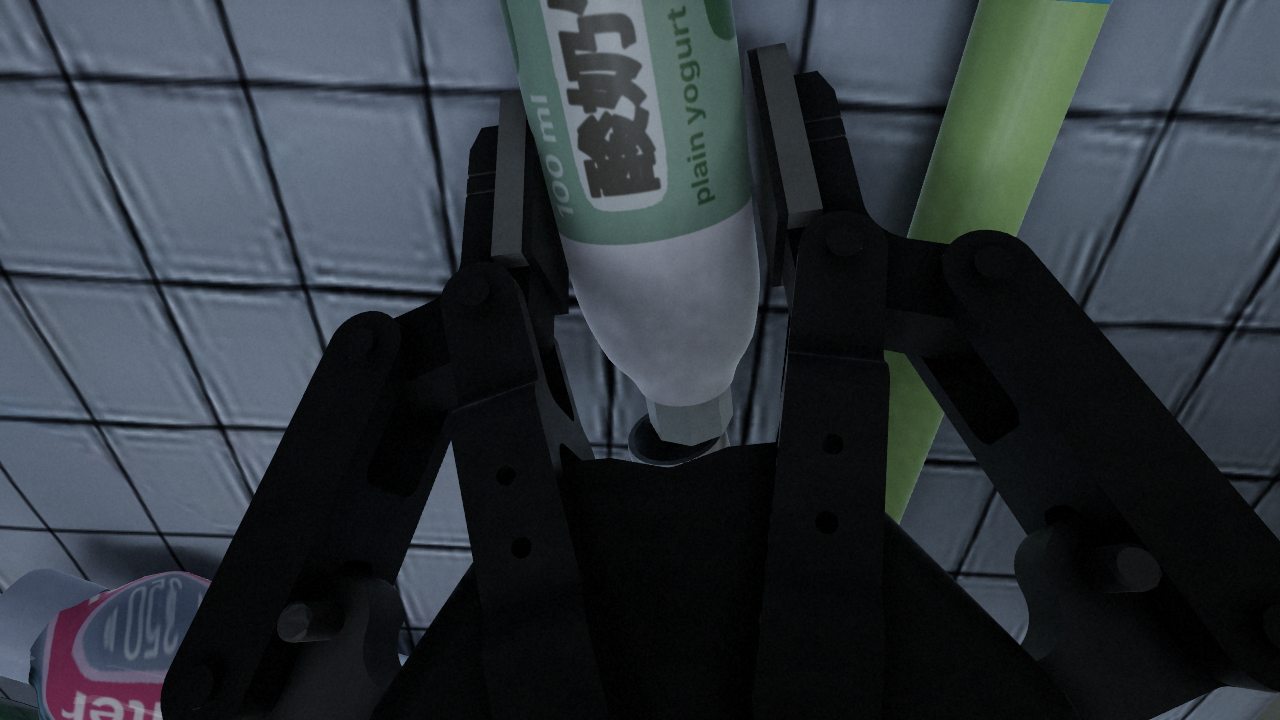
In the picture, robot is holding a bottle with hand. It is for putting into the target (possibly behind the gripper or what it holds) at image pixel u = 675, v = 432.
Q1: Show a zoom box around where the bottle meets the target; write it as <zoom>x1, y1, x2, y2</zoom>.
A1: <zoom>420, 80, 870, 530</zoom>
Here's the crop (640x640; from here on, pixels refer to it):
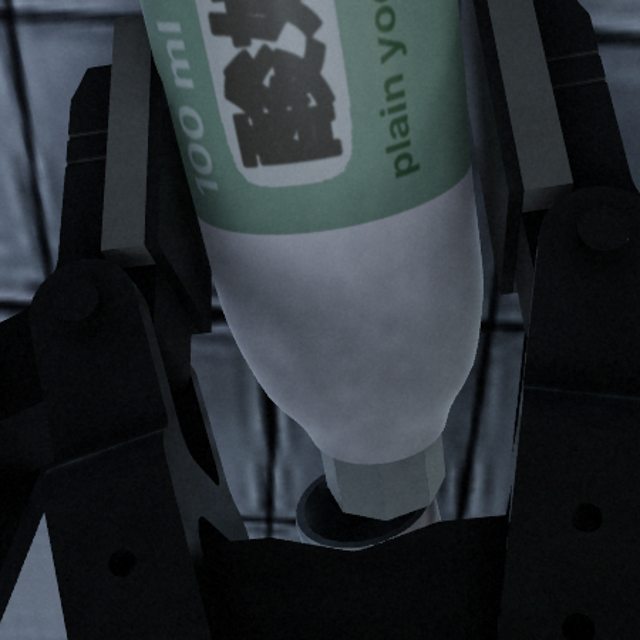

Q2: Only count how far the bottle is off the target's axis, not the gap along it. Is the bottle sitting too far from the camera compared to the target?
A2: No

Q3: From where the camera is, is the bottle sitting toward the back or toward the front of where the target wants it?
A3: front

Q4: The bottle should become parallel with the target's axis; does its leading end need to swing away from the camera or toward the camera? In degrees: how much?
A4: 2.1 degrees toward

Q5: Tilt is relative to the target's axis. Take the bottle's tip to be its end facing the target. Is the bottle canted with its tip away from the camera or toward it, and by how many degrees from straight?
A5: Tip away from the camera, 2.1°

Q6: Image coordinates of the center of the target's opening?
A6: [363, 500]

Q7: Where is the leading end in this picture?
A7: [386, 481]

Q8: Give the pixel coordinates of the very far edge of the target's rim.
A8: [353, 466]

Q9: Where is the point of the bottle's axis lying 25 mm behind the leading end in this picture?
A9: [365, 356]

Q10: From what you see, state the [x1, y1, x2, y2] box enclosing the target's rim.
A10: [304, 462, 422, 542]

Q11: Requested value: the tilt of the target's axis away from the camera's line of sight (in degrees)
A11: 52.3

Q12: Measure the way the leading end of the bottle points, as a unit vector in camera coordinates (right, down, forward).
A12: [0.18, 0.83, 0.54]

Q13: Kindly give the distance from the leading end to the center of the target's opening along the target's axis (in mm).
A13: 5.1

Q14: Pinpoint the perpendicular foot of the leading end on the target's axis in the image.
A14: [356, 478]

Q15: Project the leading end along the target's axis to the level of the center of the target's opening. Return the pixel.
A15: [392, 504]
